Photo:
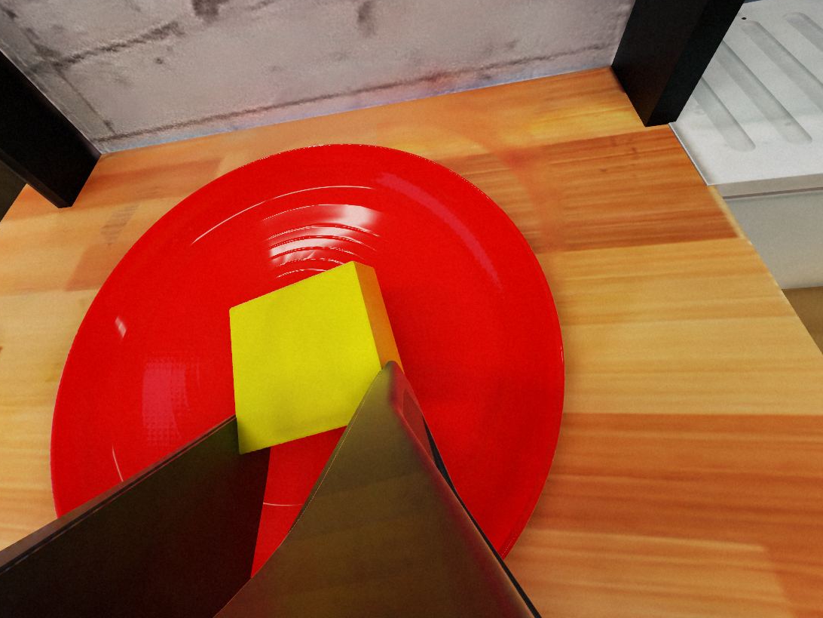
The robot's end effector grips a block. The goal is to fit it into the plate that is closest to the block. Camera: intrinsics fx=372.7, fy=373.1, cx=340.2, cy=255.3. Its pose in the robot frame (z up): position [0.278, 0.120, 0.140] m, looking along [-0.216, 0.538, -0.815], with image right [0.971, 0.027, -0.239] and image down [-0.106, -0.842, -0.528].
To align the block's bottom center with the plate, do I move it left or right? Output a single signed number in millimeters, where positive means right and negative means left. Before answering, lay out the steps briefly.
Bottom at (332, 340), plate at (280, 319)
Gap along the axis ≈ 5.3 mm
Pushed straight in, it lands at (336, 346)
Its miss has a component of 57.1 px right
Scale that way ≈ 2.72 px/mm
Offset = 57.1 / 2.72 = 21.0 mm
=> -21.0
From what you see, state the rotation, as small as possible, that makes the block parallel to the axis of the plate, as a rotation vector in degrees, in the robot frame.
[-7, 8, 0]
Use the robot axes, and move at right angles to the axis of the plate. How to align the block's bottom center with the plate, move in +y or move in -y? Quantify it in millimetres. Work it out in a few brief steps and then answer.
Move right ≈ -21.0 mm, along [1.00, 0.03, 0.00]
Move down in the image ≈ -11.9 mm, along [0.03, -1.00, 0.00]
y: -21.0 × 0.03 + -11.9 × -1.0 = 11.3 mm
=> +y, 11.3 mm
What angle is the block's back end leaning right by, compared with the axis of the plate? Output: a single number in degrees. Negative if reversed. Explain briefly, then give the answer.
Bottom at (332, 340)
20 mm back along its center line: (303, 326)
If it were straight, that would be at (313, 316)
The difference has a component of 9.9 px left
At about 3.41 px/mm, that's 9.9 / 3.41 = 2.9 mm
Its back end leans asin(2.9 / 20) = 8° that way, so its bottom points right
=> -8
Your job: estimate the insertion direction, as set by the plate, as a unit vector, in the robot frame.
[0.00, 0.00, -1.00]
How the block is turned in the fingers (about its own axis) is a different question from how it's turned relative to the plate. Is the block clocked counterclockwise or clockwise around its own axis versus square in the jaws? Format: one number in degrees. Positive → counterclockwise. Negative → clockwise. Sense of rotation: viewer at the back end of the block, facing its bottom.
-1
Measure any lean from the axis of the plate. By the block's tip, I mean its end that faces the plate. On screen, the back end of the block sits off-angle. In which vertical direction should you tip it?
Up
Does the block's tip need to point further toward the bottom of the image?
Yes
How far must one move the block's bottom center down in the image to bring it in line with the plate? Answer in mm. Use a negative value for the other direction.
-11.9
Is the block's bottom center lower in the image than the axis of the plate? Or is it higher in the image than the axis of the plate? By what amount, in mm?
Lower, 11.9 mm
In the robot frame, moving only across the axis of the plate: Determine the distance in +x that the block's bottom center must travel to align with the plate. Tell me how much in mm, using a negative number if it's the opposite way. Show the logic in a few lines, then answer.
Move right ≈ -21.0 mm, along [1.00, 0.03, 0.00]
Move down in the image ≈ -11.9 mm, along [0.03, -1.00, 0.00]
x: -21.0 × 1.0 + -11.9 × 0.03 = -21.4 mm
=> -21.4
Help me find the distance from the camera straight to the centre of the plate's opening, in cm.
14.0 cm
